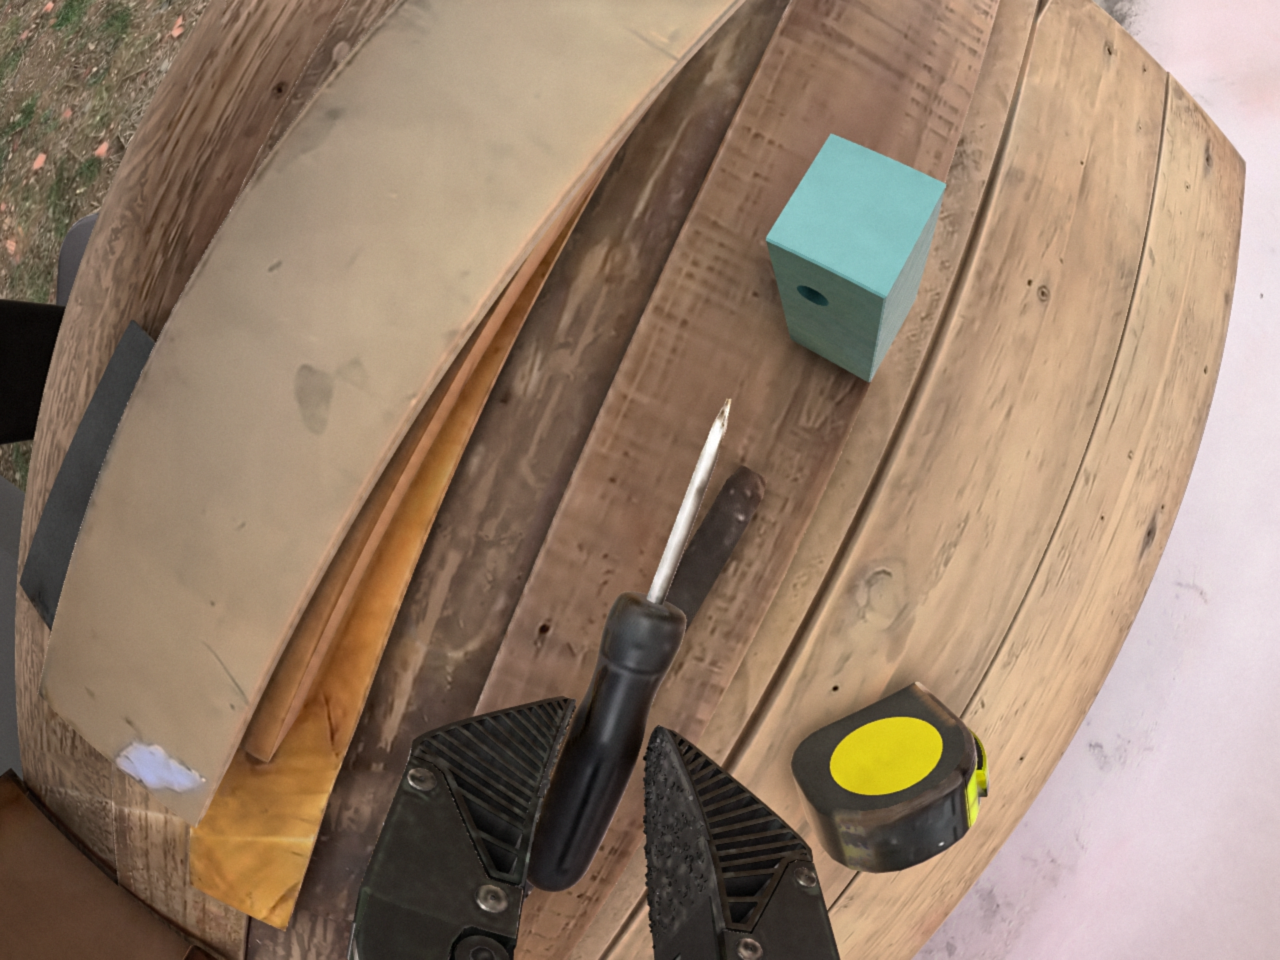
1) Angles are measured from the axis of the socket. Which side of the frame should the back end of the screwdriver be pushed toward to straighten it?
Left
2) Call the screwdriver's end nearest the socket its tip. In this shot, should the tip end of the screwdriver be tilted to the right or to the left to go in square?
It should be tilted to the right.
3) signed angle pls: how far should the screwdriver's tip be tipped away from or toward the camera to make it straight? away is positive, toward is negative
-3°
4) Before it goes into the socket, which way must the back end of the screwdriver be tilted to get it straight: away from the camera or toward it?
The back end must be tilted 3° away from the camera.
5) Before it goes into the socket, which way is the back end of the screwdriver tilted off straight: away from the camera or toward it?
The back end is tilted 3° toward the camera.
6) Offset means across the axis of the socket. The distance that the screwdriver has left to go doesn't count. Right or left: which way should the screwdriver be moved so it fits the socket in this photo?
right
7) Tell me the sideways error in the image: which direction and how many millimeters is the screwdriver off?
Left, 4.6 mm
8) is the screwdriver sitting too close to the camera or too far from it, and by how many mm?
too close to the camera, 2.1 mm
